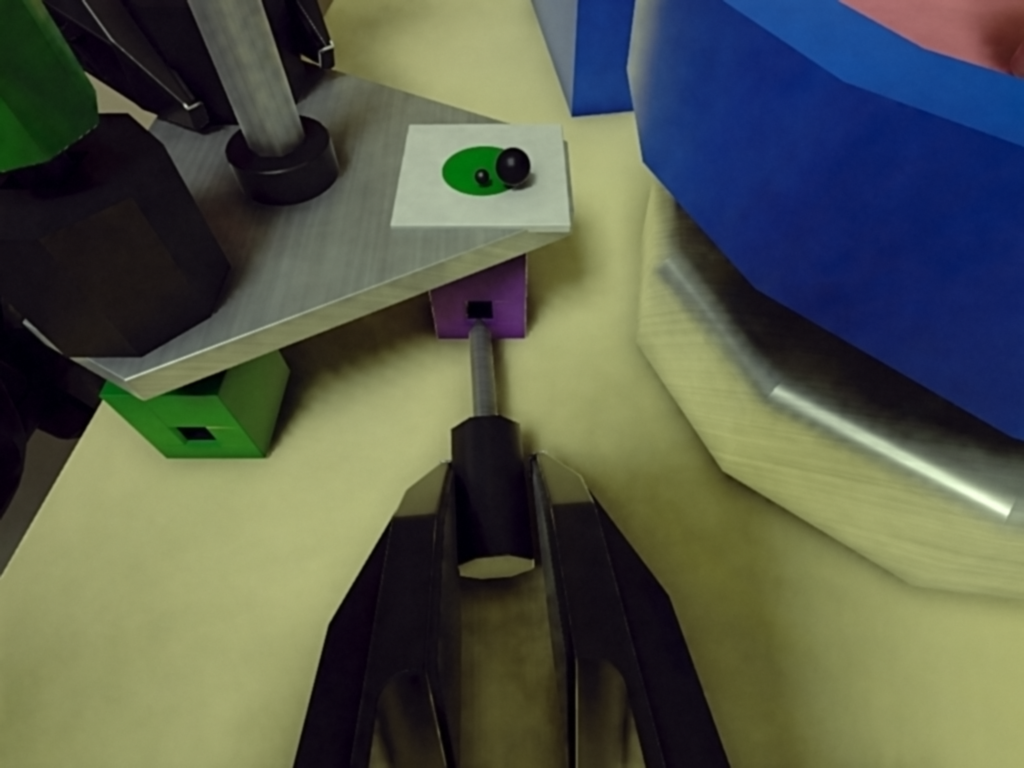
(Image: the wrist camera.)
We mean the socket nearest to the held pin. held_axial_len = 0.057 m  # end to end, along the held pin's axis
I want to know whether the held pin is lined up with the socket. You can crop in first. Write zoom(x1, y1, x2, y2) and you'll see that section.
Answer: zoom(390, 270, 580, 460)
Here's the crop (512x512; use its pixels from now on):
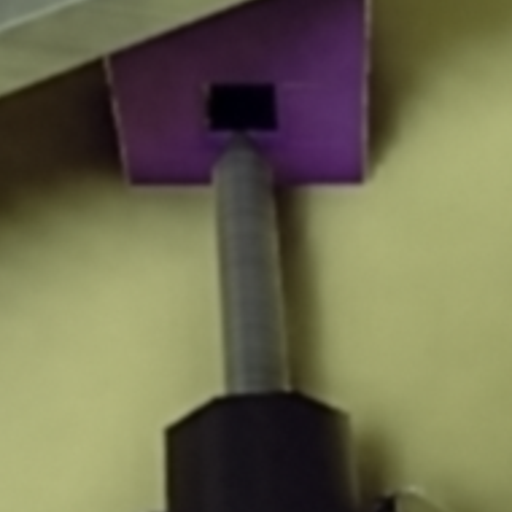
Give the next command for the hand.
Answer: Swing the held pin's rear end 5 deg left, pivoting on its leading end. Then push it straight in.
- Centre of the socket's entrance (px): (240,113)
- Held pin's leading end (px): (239,136)
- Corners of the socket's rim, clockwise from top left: (201,88), (273,87), (277,136), (208,137)
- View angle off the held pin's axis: 51 deg
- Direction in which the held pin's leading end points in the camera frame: [-0.08, -0.84, 0.54]
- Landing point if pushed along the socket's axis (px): (241,111)
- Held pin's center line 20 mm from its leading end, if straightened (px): (229,327)
